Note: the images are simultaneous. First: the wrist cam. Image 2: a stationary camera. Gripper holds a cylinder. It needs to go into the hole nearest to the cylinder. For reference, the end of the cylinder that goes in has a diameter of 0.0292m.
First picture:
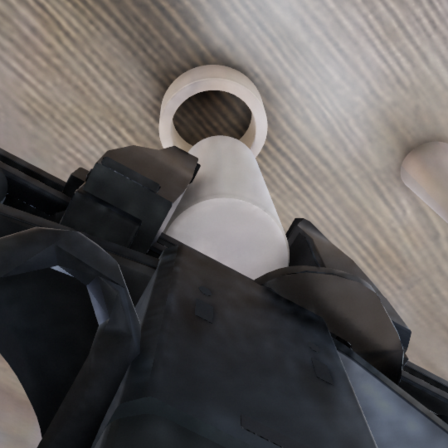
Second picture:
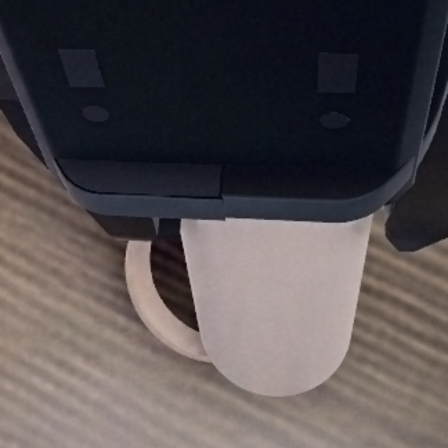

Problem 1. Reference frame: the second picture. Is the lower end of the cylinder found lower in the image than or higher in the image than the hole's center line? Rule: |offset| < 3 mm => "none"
lower
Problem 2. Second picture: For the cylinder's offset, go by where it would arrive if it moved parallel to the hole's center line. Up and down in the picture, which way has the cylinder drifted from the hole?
Down
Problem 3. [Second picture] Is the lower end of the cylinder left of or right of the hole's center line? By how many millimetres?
7.9 mm right
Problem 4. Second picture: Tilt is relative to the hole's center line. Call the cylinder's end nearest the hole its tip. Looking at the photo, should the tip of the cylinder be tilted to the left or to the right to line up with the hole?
To the left.
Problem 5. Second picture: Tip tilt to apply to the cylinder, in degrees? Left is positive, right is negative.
+9°
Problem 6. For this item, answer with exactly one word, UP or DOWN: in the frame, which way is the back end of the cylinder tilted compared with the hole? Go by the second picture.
UP
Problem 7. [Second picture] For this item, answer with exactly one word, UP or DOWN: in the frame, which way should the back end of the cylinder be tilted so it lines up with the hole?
DOWN
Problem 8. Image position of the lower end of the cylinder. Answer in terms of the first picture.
(219, 173)
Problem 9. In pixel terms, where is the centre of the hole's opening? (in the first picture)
(213, 130)
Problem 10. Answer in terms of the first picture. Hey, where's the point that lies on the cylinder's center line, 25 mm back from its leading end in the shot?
(220, 189)
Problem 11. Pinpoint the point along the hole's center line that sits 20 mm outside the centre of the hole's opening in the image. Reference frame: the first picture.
(215, 156)
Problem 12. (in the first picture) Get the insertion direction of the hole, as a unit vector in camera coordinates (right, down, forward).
[0.00, -0.55, 0.84]
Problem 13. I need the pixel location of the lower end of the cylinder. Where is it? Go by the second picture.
(274, 322)
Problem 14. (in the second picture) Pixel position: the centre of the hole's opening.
(227, 259)
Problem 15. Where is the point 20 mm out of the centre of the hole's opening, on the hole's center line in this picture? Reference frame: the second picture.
(241, 246)
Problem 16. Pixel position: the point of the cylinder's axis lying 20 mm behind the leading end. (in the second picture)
(273, 284)
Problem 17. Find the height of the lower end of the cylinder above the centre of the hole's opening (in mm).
5.8
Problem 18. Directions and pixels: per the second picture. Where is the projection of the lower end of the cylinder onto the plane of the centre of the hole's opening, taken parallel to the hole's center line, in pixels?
(269, 324)
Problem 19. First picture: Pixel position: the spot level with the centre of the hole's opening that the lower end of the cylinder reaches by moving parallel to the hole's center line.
(219, 166)
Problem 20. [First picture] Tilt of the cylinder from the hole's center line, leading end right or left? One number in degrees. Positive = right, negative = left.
1
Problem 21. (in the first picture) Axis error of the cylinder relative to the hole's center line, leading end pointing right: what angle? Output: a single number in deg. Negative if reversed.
1
